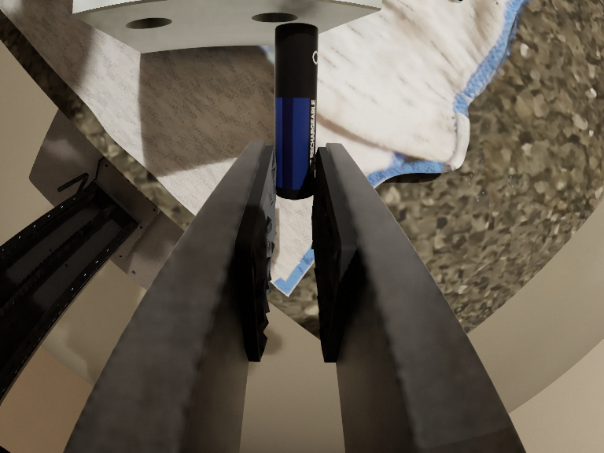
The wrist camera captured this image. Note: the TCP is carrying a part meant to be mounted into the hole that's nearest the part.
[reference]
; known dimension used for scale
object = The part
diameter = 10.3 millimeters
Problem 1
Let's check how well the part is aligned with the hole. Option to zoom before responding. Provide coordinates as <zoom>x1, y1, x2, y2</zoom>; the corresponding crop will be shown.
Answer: <zoom>180, 0, 390, 210</zoom>
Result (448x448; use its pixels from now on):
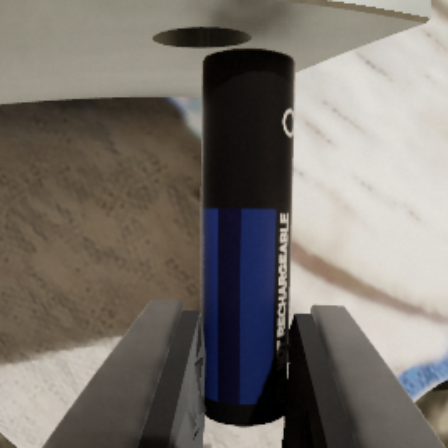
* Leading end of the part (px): (249, 54)
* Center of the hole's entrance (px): (201, 38)
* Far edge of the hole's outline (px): (203, 47)
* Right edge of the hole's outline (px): (251, 38)
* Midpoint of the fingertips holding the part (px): (244, 405)
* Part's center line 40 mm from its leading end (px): (244, 390)
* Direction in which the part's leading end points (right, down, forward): [0.02, -0.91, -0.42]
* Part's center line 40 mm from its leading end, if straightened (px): (245, 389)
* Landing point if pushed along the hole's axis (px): (249, 32)

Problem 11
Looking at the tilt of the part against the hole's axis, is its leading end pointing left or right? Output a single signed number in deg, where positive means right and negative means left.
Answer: 0

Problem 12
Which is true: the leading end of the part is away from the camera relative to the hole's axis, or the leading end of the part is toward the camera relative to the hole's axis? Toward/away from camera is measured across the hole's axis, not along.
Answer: Toward

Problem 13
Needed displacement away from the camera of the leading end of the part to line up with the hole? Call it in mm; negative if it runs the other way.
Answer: 3.0
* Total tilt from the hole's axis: 1°
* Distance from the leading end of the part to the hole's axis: 6.1 mm
